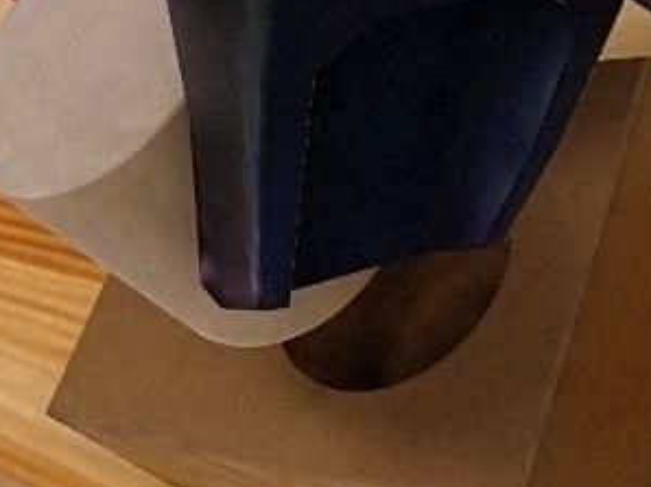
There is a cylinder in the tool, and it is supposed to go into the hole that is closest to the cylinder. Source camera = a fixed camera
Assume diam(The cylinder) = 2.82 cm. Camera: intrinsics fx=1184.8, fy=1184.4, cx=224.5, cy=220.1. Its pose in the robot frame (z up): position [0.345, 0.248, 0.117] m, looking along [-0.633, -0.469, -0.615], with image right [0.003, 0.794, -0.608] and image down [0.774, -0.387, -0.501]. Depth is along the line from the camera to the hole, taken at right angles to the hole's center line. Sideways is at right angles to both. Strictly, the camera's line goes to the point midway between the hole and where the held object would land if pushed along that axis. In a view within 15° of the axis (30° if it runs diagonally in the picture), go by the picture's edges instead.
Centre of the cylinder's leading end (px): (281, 216)
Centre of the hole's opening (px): (386, 266)
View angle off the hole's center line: 44.7°
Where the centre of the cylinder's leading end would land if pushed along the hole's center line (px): (363, 287)
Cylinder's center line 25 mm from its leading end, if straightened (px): (112, 69)
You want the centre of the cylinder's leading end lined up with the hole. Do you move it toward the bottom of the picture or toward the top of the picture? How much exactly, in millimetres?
Up, 3.3 mm
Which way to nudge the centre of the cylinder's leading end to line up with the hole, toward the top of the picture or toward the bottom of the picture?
Up
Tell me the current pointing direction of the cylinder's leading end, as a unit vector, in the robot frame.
[-0.07, -0.06, -1.00]
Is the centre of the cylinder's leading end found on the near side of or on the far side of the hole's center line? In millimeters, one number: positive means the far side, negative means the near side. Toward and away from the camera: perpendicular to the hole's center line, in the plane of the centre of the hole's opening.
0.5
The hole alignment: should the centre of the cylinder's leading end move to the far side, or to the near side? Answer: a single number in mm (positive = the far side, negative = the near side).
-0.5
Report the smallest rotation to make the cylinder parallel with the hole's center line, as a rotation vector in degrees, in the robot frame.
[3, -4, 0]
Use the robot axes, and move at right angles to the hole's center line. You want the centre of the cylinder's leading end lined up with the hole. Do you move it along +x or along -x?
-x
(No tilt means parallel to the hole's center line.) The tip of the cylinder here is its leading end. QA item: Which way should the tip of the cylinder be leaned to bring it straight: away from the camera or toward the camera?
The tip should be leaned 5.4° toward the camera.
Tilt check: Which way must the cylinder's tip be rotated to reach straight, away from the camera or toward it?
The tip must be rotated 5.4° toward the camera.
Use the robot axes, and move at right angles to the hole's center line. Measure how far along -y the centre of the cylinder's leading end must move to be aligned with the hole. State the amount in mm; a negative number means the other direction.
-3.0
